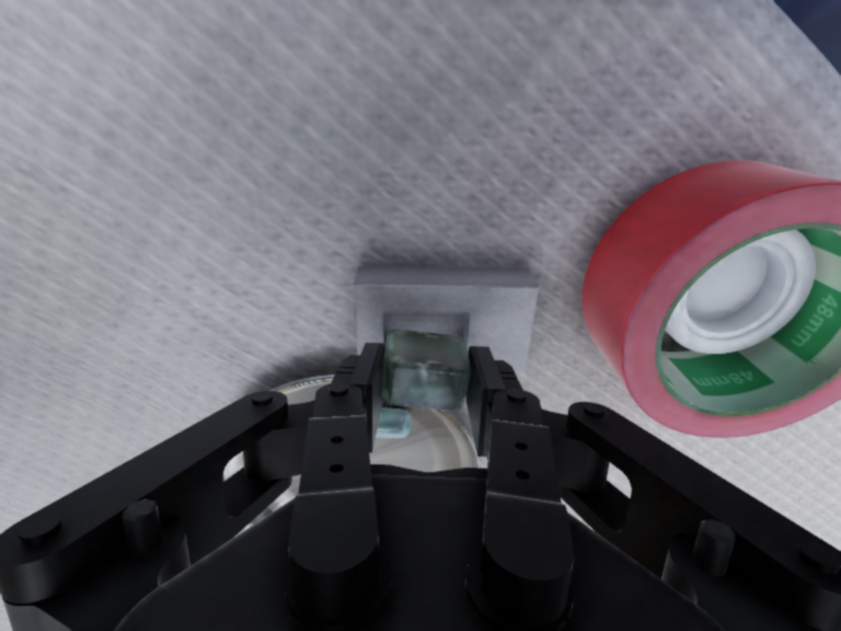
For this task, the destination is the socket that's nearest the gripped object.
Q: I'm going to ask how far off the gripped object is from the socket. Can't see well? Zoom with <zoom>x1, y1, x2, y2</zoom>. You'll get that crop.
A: <zoom>340, 280, 500, 440</zoom>
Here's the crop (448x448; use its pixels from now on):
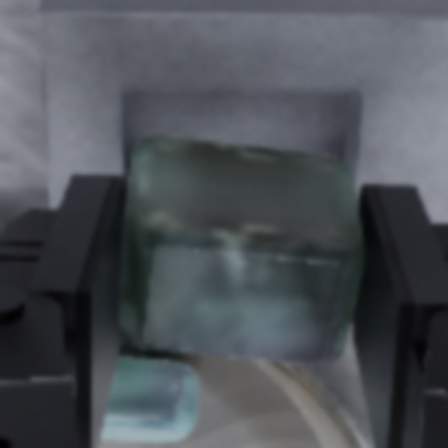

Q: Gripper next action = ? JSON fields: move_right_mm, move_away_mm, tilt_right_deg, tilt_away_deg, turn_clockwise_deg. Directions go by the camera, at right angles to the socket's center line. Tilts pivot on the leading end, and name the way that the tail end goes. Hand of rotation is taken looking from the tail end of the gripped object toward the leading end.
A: {"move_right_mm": 0.4, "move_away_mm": 0.1, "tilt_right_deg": 1, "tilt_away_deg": 0, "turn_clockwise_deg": -7}

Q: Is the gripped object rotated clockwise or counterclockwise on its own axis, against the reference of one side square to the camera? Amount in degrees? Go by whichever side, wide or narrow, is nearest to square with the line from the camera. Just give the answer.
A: Clockwise, 9 degrees

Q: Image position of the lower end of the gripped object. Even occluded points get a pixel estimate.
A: (236, 195)

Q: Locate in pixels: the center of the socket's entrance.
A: (237, 158)

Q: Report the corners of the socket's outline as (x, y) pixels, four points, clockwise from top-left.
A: (113, 86), (364, 88), (353, 226), (117, 224)

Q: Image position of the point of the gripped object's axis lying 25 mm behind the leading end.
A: (238, 304)

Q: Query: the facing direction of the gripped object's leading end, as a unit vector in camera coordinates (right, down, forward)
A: [0.00, -0.47, 0.88]

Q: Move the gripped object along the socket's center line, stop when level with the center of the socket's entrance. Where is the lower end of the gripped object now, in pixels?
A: (234, 158)

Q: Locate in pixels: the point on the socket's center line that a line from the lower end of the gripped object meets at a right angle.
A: (238, 196)

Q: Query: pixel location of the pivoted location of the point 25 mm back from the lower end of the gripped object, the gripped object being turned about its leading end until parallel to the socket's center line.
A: (240, 304)
